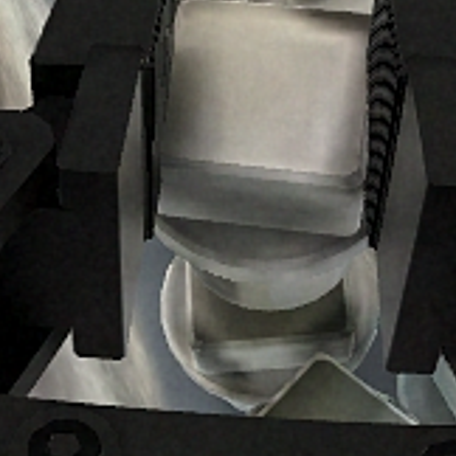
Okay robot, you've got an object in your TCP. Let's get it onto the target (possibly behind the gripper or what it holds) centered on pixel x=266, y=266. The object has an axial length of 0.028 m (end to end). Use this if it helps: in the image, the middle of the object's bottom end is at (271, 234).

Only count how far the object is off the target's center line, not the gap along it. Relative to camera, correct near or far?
Near
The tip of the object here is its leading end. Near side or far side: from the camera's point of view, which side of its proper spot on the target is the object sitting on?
Far side
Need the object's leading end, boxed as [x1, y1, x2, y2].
[183, 160, 358, 314]
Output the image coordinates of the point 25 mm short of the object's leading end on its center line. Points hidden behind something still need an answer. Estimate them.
(267, 103)
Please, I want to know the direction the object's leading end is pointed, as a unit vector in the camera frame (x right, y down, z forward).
[0.07, 0.57, 0.82]
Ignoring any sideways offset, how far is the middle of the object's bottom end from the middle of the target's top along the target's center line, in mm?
3.5 mm
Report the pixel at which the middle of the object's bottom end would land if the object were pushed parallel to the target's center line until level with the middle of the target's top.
(272, 248)
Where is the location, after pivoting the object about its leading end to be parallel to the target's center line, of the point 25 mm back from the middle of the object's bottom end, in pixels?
(259, 105)
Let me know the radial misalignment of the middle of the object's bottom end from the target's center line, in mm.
2.3 mm
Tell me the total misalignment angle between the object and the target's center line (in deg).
1.6°
